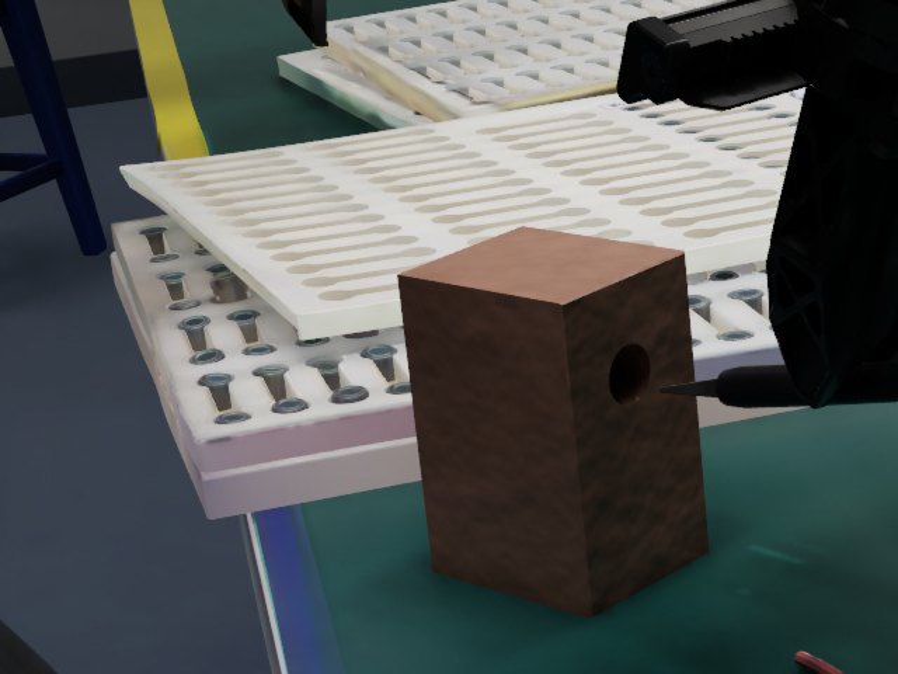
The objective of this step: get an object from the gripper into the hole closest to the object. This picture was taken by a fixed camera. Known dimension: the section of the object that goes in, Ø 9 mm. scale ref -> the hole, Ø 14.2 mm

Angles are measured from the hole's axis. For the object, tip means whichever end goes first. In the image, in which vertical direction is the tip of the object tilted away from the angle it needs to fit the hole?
Down
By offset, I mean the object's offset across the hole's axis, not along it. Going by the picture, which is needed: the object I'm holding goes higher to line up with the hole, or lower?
higher
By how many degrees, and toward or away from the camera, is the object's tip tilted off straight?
13 degrees, away from the camera.
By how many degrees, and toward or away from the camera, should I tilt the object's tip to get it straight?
13 degrees, toward the camera.
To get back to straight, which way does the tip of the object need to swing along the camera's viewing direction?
Toward the camera
